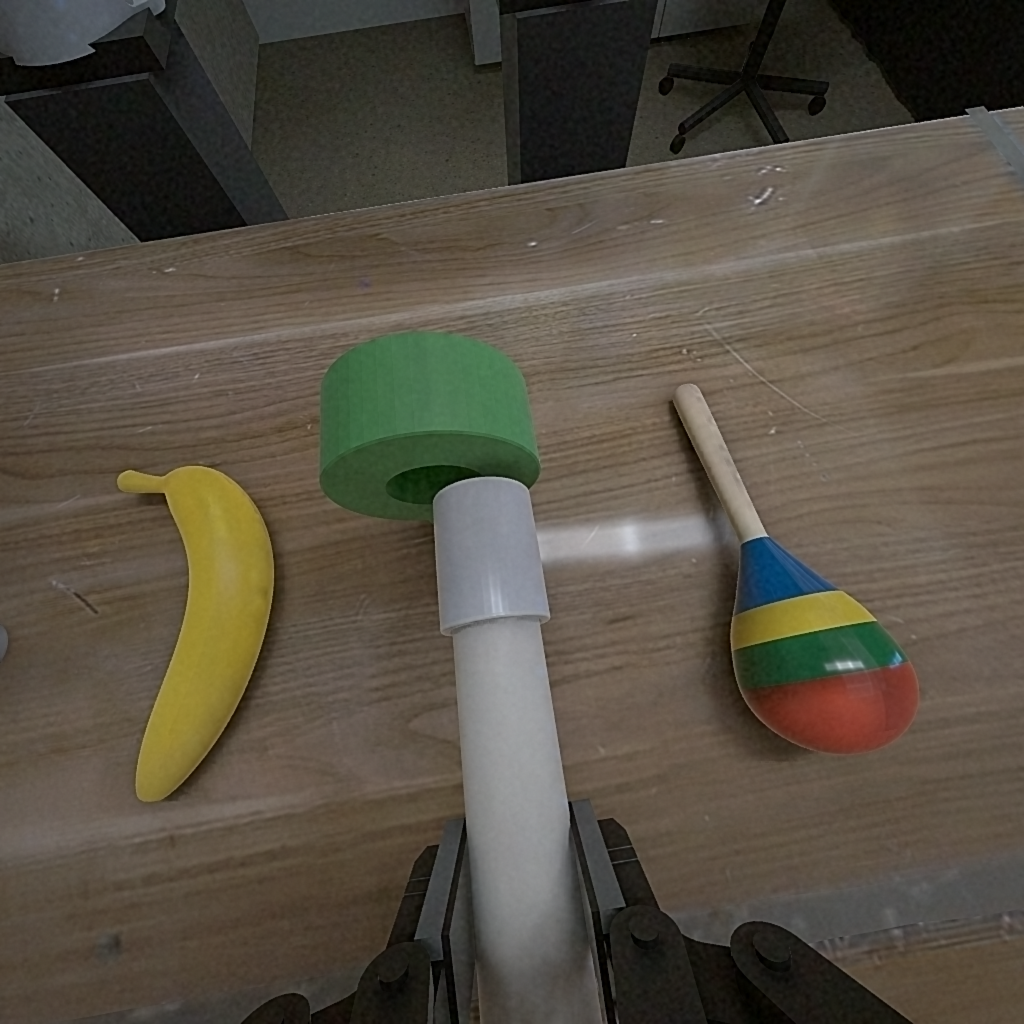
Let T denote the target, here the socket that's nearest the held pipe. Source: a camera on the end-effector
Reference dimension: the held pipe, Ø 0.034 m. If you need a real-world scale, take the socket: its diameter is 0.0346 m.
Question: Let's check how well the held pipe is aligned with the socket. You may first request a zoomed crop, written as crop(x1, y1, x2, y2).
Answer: crop(100, 380, 610, 890)
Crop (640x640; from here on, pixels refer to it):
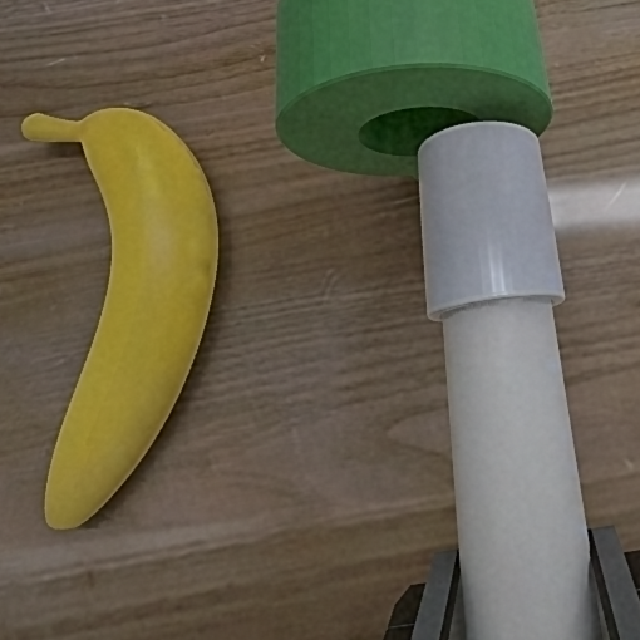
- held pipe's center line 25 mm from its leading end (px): (488, 236)
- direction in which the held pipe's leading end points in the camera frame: [-0.13, -0.91, 0.40]
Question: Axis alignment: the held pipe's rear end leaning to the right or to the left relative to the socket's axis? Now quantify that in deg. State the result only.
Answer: left, 1°
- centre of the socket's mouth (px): (422, 134)
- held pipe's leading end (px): (479, 150)
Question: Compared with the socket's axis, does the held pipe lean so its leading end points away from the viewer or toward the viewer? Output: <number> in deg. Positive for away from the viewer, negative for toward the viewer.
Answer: 5
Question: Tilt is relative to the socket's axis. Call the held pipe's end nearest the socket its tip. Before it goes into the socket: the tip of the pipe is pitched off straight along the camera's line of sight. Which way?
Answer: Away from the lens
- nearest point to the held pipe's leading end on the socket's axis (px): (424, 156)
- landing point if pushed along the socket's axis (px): (476, 128)
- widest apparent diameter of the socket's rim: 126 px
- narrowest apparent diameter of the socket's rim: 48 px
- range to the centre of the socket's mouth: 14.5 cm
